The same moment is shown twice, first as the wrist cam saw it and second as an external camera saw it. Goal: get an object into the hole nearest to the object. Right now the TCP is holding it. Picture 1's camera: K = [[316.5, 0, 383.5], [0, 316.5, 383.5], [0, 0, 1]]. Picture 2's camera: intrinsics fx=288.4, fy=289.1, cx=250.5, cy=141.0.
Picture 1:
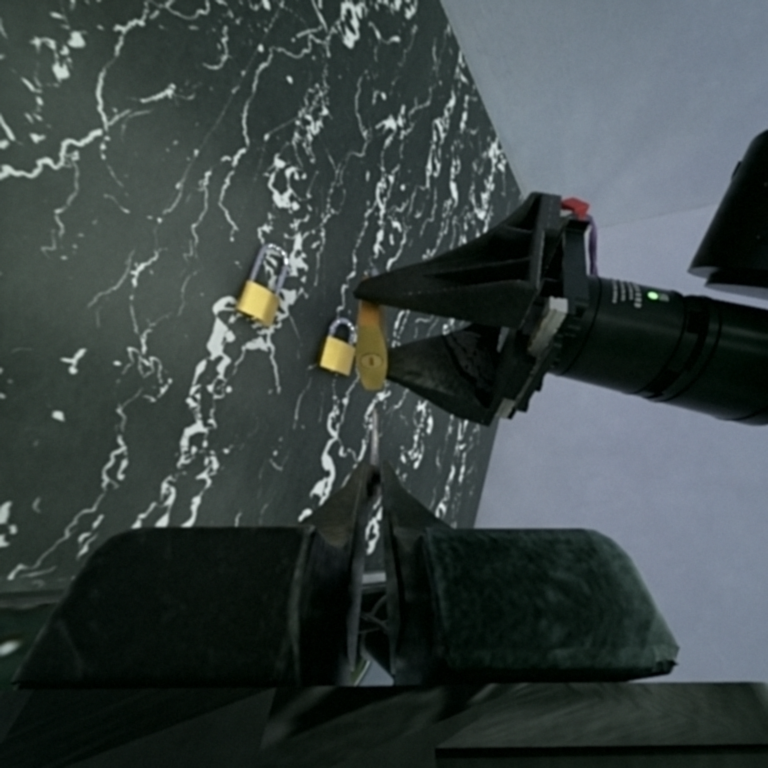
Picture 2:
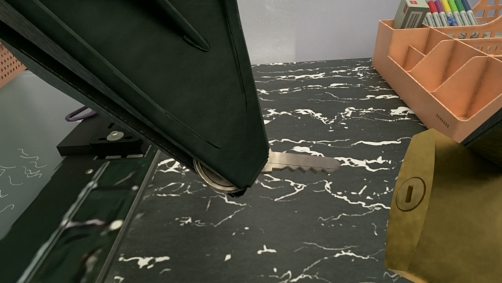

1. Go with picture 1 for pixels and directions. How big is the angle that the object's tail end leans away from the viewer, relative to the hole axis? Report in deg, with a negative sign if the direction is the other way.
22

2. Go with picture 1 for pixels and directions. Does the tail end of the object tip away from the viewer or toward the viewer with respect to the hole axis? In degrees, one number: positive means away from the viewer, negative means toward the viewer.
22
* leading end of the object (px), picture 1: (375, 409)
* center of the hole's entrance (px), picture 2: (409, 193)
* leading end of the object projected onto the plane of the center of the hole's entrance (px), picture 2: (413, 203)
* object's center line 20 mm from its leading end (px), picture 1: (374, 452)
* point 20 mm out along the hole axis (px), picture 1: (370, 393)
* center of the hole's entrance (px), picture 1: (371, 361)
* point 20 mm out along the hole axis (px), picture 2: (355, 165)
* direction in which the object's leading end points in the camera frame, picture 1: [0.01, -0.96, 0.28]

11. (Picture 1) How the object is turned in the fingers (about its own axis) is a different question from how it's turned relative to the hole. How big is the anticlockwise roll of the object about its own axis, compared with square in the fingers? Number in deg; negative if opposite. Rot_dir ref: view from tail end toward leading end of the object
15
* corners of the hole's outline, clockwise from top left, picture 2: (408, 185), (413, 184), (410, 202), (404, 203)
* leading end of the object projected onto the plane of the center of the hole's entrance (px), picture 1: (376, 366)
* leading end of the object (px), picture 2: (338, 165)
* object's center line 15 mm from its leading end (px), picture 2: (290, 161)

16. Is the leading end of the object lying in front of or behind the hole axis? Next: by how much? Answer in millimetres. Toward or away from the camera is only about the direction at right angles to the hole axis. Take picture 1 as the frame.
3.4 mm behind

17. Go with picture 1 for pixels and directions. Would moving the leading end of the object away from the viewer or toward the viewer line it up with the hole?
toward

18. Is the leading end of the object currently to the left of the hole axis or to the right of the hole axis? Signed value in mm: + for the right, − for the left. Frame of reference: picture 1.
2.7

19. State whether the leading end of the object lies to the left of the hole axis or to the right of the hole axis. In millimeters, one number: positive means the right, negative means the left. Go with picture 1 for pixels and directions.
2.7

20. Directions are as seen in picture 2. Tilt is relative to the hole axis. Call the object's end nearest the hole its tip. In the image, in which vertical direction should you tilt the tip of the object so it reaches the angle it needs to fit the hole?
Down
